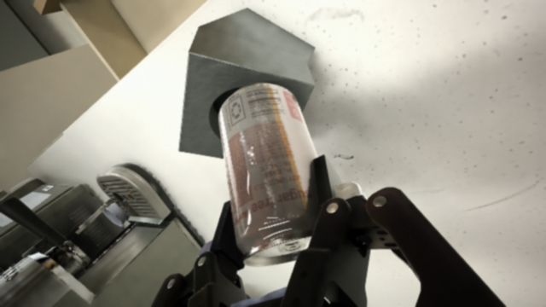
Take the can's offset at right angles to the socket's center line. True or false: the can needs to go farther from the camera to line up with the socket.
True
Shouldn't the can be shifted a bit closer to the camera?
No
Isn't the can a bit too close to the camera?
Yes
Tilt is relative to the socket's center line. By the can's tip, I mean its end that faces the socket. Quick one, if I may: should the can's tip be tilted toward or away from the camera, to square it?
Away
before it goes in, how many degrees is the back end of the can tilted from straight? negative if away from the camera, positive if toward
-14°
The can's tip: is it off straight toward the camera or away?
Toward, by 14°.
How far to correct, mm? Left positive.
8.1 mm
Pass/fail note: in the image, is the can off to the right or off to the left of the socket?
Off to the right
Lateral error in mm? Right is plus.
8.1 mm
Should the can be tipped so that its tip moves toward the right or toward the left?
Its tip should move toward the right.
